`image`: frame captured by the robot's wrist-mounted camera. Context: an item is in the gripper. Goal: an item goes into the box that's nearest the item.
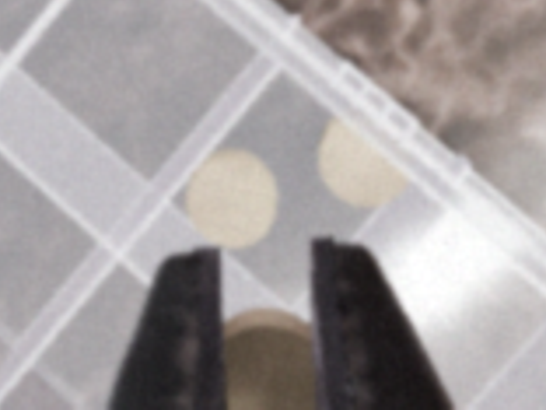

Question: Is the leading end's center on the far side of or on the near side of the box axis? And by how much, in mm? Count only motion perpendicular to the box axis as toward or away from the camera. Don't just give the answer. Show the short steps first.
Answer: Leading end at [266, 360], box at [280, 233]
Gap along the axis ≈ 25.2 mm
Pushed straight in, it lands at [284, 233]
Its miss has a component of 0.7 px to the near side
Scale that way ≈ 8.45 px/mm
Offset = 0.7 / 8.45 = 0.1 mm
Answer: Near side, 0.1 mm

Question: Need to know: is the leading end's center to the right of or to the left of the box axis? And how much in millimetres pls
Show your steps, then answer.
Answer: Leading end at [266, 360], box at [280, 233]
Gap along the axis ≈ 25.2 mm
Pushed straight in, it lands at [284, 233]
Its miss has a component of 3.9 px right
Scale that way ≈ 8.68 px/mm
Offset = 3.9 / 8.68 = 0.4 mm
Answer: Right, 0.4 mm
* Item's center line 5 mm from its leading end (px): [268, 396]
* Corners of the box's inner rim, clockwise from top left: [280, 68], [445, 209], [280, 398], [122, 255]
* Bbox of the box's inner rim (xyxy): [122, 68, 445, 398]
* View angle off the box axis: 26°
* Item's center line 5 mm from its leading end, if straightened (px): [261, 394]
